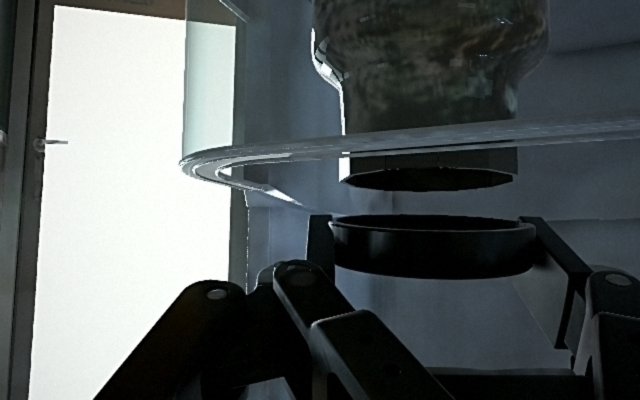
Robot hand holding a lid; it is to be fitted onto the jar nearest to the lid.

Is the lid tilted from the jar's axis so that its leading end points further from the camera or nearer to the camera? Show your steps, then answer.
If it were straight, the lid would be seen about 86° from end-on
It's seen about 95° from end-on
Its tail end leans 95 - 86 = 9° further from the camera, so its leading end points nearer to the camera
Answer: Nearer
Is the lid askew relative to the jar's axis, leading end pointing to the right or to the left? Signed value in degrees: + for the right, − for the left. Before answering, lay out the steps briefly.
Leading end at [427, 221]
10 mm back along its center line: [426, 255]
If it were straight, that would be at [427, 255]
The difference has a component of 0.6 px to the left
At about 3.5 px/mm, that's 0.6 / 3.5 = 0.2 mm
Its tail end leans asin(0.2 / 10) = 1° that way, so its leading end points to the right
Answer: 1
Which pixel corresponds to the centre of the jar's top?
[427, 182]
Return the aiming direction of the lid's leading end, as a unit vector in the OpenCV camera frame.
[0.01, -1.00, -0.05]
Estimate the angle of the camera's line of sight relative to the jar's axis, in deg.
82 degrees
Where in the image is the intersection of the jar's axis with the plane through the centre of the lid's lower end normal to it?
[427, 221]
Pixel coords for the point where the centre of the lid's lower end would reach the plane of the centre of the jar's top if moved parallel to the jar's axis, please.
[427, 181]
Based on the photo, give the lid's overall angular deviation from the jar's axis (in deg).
9 degrees
